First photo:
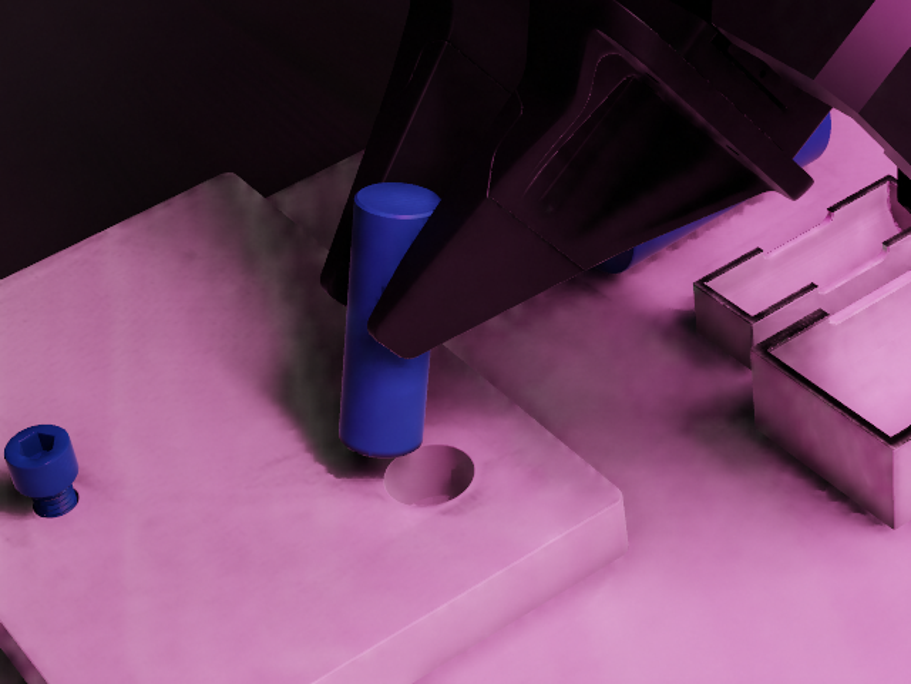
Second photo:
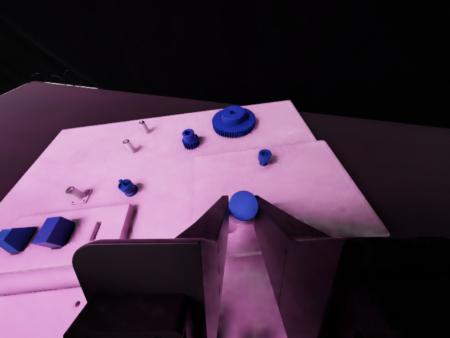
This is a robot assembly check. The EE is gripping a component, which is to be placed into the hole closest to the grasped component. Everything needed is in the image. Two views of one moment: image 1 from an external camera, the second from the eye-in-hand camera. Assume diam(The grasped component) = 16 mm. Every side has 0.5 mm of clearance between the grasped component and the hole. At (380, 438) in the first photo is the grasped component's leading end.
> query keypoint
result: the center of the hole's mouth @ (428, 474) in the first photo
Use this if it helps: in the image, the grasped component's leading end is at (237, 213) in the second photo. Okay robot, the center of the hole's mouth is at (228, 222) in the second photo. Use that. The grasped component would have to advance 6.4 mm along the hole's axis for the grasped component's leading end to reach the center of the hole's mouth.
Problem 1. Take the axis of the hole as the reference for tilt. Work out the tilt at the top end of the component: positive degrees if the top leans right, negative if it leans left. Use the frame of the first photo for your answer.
+13.8°
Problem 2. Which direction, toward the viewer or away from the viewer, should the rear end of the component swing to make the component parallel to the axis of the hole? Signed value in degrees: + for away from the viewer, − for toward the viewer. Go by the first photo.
-10.7
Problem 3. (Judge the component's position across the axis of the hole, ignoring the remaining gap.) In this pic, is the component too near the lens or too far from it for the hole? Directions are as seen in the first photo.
Too far
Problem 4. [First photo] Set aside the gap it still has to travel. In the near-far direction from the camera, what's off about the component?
It's too far from the camera.
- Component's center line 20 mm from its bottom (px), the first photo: (387, 344)
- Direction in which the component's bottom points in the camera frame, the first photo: [-0.08, 0.89, 0.44]
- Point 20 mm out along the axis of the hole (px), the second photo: (226, 213)
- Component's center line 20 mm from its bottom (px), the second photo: (239, 210)
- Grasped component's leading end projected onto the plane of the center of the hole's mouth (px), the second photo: (237, 216)
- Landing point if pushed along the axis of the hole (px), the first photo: (385, 463)
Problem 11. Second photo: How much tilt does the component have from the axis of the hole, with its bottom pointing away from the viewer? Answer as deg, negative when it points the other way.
17.2
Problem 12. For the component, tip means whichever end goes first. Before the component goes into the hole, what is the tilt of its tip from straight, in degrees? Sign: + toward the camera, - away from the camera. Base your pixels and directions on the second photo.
-17.2°
